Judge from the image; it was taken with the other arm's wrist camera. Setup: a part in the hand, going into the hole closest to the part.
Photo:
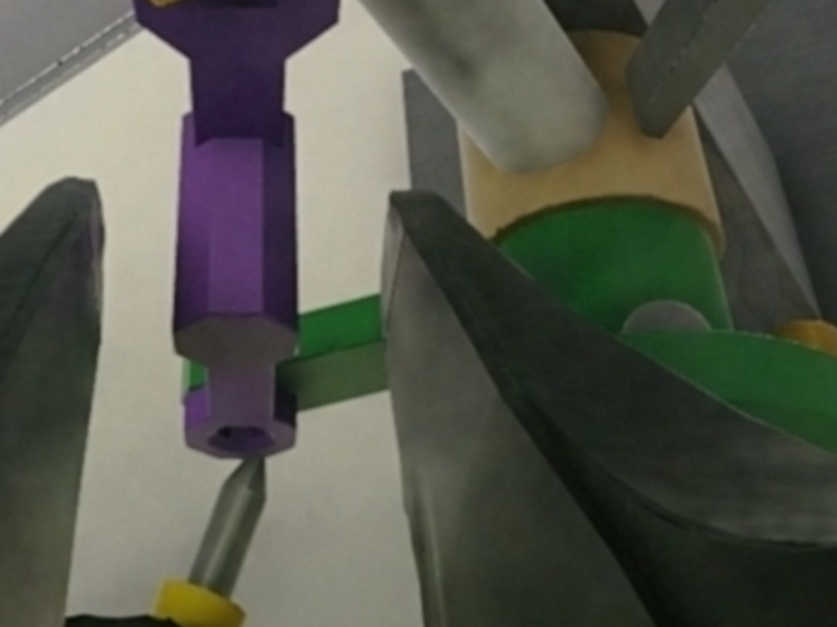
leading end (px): (257, 455)
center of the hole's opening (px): (240, 438)
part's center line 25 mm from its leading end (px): (199, 617)
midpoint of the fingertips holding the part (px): (161, 612)
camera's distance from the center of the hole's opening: 21.7 cm
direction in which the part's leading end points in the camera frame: [0.35, -0.78, 0.52]
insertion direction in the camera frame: [-0.01, -0.76, 0.65]
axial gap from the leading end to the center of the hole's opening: 2 mm
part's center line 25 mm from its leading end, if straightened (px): (259, 624)
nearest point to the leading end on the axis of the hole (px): (240, 452)
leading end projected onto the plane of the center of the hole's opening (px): (257, 441)

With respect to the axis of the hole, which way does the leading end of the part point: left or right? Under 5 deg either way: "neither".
right

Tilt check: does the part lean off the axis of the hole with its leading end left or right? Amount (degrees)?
right, 20.8 deg

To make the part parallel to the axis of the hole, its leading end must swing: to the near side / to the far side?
far side

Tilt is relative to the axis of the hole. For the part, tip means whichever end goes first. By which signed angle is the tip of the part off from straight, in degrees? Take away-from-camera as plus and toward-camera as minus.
-6.6°

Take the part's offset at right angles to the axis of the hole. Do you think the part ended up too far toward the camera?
No
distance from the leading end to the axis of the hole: 3 mm
